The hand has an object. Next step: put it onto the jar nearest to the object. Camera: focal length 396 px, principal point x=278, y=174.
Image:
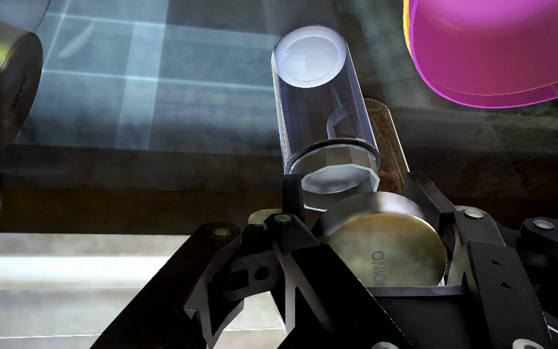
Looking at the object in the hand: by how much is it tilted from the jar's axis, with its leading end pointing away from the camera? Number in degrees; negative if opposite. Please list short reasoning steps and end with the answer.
If it were straight, the object would be seen about 68° from end-on
It's seen about 38° from end-on
Its tail end leans 68 - 38 = 30° towards the camera, so its leading end points away from the camera
=> 30
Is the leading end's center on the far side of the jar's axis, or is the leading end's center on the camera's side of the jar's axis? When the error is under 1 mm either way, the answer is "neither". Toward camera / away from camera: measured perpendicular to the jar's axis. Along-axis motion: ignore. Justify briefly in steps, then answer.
Leading end at x=369, y=246, jar at x=336, y=189
Gap along the axis ≈ 35.1 mm
Pushed straight on, it lands at x=350, y=164
Its miss has a component of 21.7 px towards the camera
Scale that way ≈ 1.31 px/mm
Offset = 21.7 / 1.31 = 16.6 mm
=> Camera's side
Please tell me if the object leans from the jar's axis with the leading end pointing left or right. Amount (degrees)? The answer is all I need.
Left, 4°
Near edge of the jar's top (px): x=330, y=165
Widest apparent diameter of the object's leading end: 128 px
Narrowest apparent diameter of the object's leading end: 102 px
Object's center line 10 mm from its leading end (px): x=376, y=265
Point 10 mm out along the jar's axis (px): x=340, y=209
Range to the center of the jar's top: 17.3 cm
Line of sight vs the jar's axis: 59°
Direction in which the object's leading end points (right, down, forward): [-0.02, -0.43, 0.90]
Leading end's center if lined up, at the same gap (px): x=351, y=267
